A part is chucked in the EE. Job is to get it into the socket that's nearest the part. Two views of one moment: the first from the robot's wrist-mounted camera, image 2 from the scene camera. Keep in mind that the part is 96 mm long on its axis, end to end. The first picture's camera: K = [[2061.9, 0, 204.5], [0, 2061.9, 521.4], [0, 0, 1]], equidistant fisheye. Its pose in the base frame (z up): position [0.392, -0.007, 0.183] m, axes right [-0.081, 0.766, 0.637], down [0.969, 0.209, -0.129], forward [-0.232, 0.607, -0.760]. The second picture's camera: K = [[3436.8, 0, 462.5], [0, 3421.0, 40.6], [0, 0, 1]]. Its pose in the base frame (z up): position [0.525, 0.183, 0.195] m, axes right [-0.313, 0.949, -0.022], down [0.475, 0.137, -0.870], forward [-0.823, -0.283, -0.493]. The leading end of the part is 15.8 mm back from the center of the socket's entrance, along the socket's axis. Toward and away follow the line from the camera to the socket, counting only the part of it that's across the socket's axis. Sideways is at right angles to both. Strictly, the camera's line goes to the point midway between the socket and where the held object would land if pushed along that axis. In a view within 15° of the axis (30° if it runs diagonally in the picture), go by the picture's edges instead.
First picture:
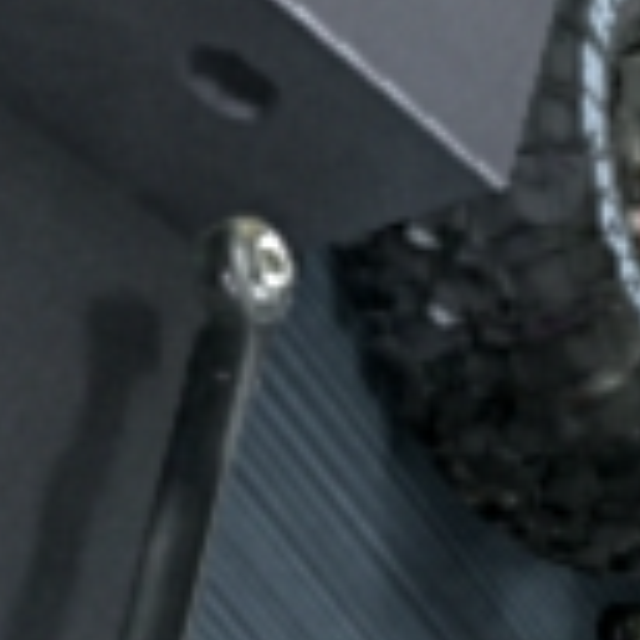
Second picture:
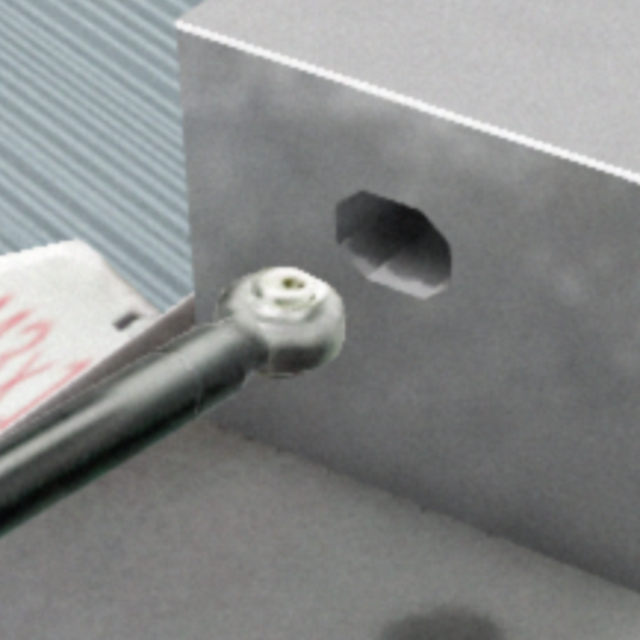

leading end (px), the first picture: (251, 231)
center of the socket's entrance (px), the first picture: (228, 83)
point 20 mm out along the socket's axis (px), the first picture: (165, 256)
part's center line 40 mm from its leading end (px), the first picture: (160, 622)
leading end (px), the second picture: (317, 299)
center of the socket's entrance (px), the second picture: (392, 244)
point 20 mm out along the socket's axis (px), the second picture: (241, 365)
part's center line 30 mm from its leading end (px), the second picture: (61, 453)
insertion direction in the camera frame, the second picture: [0.56, -0.42, 0.71]
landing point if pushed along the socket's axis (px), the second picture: (436, 205)
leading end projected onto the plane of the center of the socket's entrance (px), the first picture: (298, 94)
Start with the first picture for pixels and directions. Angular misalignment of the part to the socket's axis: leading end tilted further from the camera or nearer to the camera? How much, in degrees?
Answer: further, 7°
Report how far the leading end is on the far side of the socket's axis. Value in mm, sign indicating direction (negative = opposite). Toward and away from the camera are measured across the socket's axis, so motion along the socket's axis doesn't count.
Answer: -2.1
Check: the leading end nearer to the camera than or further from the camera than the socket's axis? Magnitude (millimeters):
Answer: nearer, 2.1 mm
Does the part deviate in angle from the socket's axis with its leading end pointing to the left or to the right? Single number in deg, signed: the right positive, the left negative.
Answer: -4
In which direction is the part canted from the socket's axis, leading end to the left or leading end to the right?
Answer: left
